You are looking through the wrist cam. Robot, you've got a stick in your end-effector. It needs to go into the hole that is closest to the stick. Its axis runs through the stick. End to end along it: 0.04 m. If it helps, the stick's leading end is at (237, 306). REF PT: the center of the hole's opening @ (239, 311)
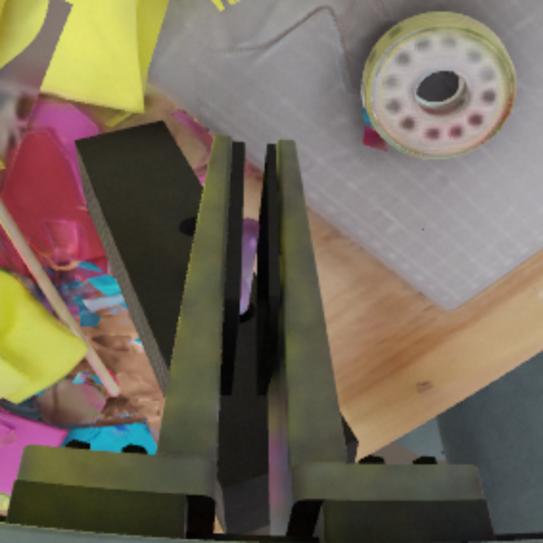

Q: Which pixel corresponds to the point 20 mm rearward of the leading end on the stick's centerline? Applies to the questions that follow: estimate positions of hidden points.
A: (242, 270)

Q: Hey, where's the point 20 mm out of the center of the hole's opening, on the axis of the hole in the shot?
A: (238, 259)

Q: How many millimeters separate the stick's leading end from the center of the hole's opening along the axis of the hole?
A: 3.4 mm

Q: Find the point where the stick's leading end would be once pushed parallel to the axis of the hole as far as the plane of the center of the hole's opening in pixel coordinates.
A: (238, 315)

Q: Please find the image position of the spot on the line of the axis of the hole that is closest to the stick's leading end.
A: (239, 302)

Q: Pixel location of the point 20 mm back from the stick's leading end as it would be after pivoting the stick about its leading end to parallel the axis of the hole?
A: (236, 253)

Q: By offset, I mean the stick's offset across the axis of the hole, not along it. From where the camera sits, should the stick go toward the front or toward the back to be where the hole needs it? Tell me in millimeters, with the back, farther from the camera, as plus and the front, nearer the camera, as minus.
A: +1.5 mm

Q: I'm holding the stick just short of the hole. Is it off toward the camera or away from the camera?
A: It's off toward the camera.

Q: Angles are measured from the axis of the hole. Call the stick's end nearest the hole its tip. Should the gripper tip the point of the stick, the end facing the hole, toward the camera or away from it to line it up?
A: Toward the camera

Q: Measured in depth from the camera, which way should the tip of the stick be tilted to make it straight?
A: Toward the camera

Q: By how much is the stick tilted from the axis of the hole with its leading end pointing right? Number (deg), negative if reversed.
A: -4.1

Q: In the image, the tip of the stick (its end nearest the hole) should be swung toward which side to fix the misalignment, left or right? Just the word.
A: right

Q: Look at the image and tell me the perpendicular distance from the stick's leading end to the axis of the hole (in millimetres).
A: 1.6
